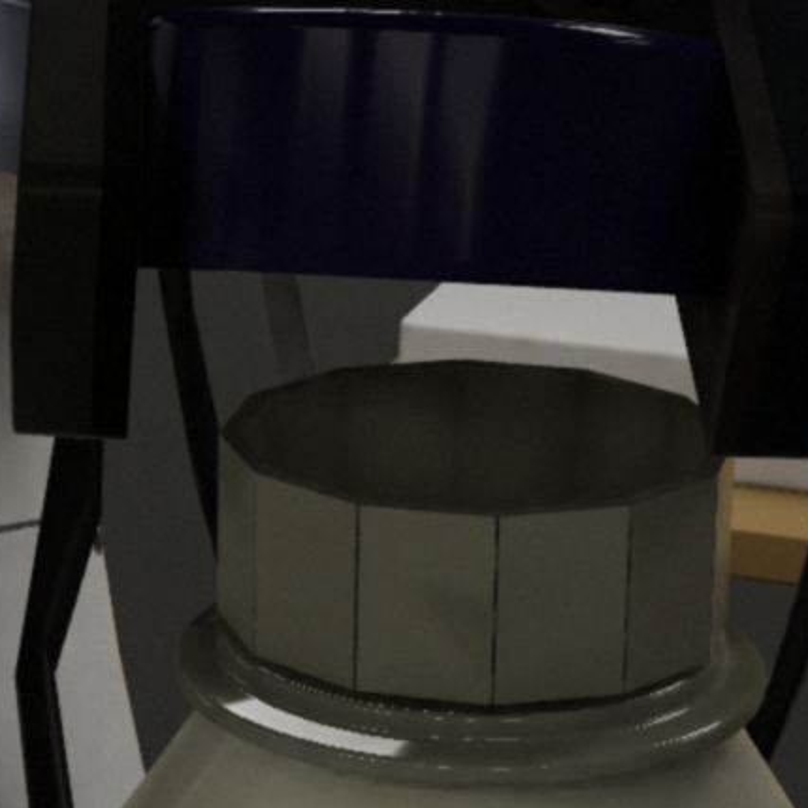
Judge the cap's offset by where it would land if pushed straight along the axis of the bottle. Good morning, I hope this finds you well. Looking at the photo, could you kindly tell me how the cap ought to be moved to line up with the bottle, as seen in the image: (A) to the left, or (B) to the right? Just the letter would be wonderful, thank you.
B

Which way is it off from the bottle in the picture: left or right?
Left

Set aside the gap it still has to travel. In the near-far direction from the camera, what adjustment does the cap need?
Move it farther from the camera.

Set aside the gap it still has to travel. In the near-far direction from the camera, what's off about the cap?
It's too near the camera.

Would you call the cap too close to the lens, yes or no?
Yes

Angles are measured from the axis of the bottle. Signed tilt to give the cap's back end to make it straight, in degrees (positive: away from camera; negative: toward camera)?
-15.3°

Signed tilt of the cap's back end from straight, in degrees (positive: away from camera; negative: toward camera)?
+15.3°
